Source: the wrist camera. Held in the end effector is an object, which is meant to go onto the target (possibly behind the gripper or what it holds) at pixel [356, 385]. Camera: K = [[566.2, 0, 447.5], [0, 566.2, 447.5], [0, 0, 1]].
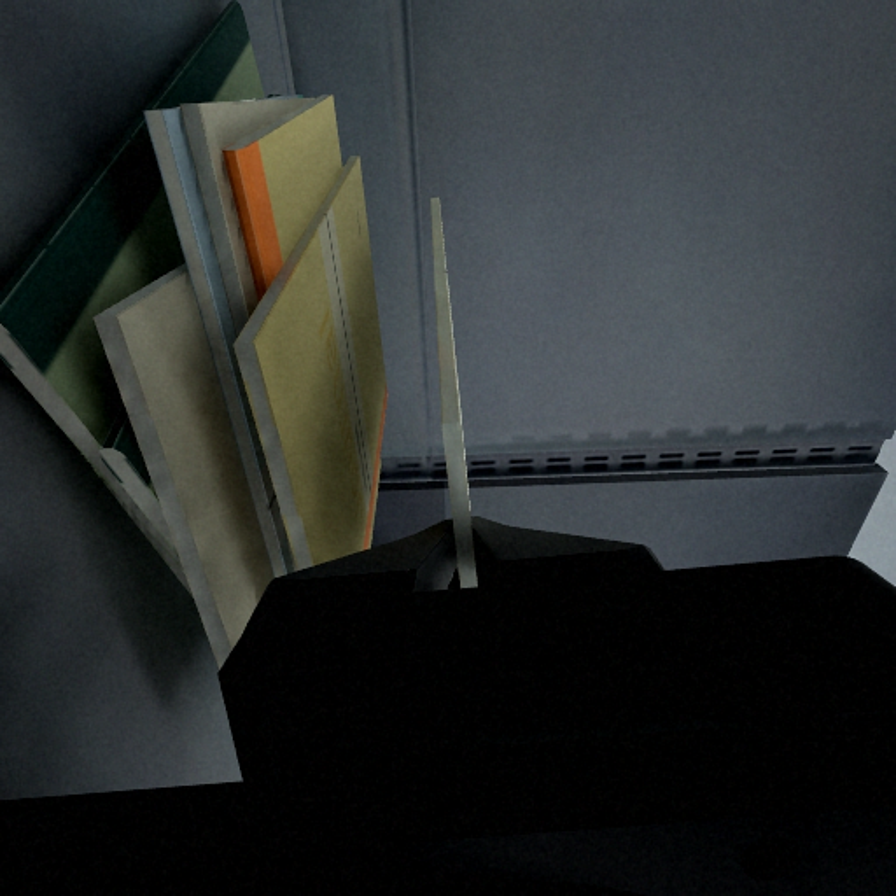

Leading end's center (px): (450, 423)
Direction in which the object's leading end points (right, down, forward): [-1.00, 0.09, 0.03]
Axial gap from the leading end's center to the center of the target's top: 28.6 mm
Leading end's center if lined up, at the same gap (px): (448, 382)
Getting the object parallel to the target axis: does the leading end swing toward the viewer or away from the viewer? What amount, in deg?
Toward, 0.7°
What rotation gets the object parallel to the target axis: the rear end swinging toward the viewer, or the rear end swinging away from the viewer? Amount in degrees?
Away, 0.7°
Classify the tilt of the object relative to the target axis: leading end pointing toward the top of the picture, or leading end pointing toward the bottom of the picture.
Down
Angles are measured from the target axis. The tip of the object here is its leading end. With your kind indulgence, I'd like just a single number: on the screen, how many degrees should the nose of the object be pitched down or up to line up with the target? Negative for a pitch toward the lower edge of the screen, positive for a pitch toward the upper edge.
+3.3°
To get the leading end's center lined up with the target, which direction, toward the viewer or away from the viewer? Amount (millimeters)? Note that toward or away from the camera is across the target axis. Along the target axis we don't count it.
Hard to tell from this view: somewhere between 14.0 mm toward and 0.0 mm. I'd look again from closer, or from another side.
